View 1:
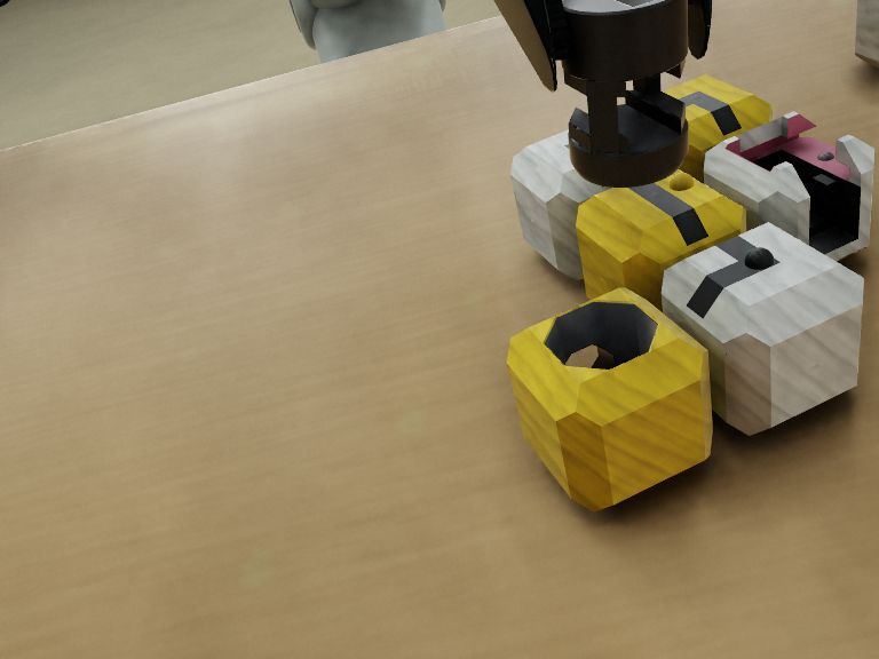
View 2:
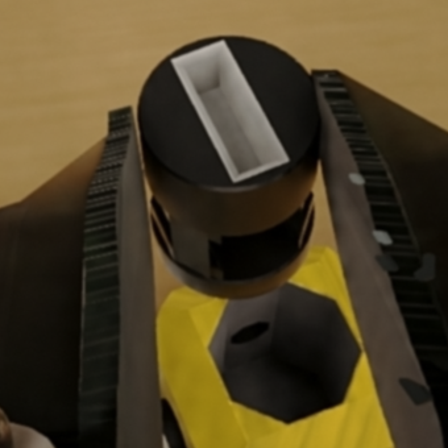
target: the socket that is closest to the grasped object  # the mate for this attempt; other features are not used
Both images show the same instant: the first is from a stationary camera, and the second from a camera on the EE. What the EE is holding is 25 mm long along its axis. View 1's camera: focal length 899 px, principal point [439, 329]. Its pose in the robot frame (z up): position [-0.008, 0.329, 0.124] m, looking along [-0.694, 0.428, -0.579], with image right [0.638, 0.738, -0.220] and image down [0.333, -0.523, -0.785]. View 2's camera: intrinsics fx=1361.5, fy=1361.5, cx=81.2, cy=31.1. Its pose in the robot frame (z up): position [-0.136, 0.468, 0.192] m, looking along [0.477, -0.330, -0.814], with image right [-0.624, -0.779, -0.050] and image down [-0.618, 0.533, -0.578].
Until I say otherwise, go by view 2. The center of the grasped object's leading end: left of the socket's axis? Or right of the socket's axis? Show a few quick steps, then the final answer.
Lower end at [232, 233], socket at [284, 348]
Gap along the axis ≈ 30.4 mm
Pushed straight in, it lands at [222, 344]
Its miss has a component of 61.7 px left
Scale that way ≈ 8.09 px/mm
Offset = 61.7 / 8.09 = 7.6 mm
So: left
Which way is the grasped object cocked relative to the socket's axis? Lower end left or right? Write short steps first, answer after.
Lower end at [232, 233]
20 mm back along its center line: [229, 138]
If it were straight, that would be at [241, 137]
The difference has a component of 11.3 px left
At about 10.57 px/mm, that's 11.3 / 10.57 = 1.1 mm
Its top leans asin(1.1 / 20) = 3° that way, so its lower end points right
So: right
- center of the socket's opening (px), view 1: [600, 333]
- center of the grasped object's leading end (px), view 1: [629, 164]
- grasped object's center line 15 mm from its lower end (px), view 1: [624, 66]
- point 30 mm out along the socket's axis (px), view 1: [577, 176]
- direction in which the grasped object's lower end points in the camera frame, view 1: [0.17, 0.80, 0.58]
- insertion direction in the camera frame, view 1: [0.22, 0.78, 0.58]
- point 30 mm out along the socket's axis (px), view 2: [304, 238]
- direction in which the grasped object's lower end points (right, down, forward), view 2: [0.10, 0.57, 0.81]
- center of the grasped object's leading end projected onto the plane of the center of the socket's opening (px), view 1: [646, 326]
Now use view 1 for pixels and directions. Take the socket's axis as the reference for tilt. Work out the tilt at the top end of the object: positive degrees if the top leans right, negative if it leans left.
+3°
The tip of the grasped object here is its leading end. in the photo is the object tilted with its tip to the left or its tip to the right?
left
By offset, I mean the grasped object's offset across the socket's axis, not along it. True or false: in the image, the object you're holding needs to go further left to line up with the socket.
True
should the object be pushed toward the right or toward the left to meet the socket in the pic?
toward the left
